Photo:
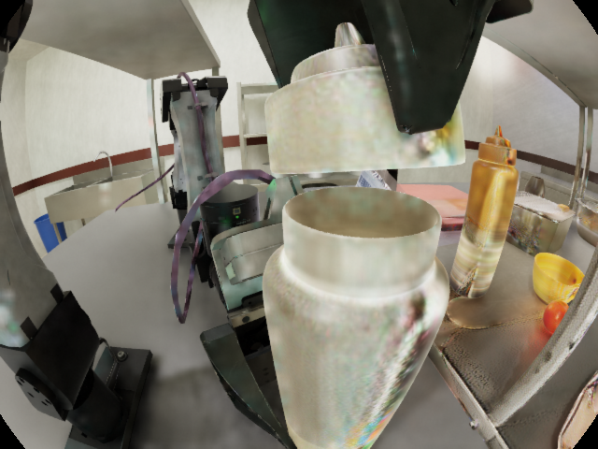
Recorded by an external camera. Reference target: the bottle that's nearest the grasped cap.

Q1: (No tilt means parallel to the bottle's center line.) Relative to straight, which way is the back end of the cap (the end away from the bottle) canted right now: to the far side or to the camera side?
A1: Far side
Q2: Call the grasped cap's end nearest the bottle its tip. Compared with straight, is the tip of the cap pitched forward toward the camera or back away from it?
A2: The tip is pitched forward toward the camera.
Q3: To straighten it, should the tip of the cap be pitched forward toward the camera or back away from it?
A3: The tip should be pitched back away from the camera.
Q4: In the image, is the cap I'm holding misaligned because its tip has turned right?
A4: Yes
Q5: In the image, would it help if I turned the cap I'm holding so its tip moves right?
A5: No
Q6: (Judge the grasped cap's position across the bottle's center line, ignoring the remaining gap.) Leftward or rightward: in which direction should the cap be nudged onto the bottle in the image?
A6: Leftward
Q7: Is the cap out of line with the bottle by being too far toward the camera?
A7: Yes
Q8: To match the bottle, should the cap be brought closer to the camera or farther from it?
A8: Farther
